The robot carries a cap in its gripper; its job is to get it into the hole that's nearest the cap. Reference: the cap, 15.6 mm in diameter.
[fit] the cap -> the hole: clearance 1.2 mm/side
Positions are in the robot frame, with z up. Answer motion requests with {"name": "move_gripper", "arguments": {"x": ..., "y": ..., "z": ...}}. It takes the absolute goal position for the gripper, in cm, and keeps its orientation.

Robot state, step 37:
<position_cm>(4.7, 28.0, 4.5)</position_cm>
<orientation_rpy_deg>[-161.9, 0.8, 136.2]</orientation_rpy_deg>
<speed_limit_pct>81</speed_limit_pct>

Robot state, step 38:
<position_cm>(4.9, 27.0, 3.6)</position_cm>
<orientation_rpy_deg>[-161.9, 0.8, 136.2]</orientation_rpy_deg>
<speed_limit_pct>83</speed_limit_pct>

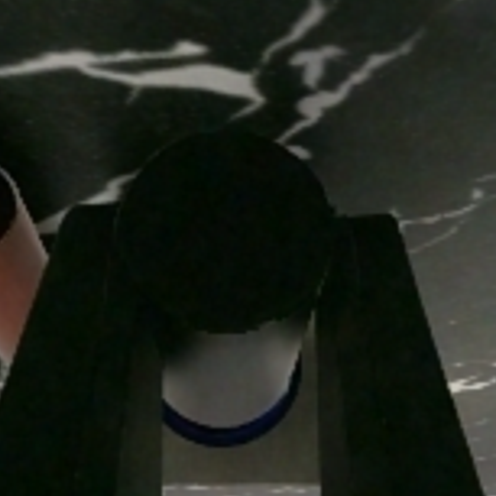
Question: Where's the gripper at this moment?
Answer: (4.9, 27.0, 3.6)
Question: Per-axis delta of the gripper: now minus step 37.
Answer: (0.2, -1.0, -0.9)
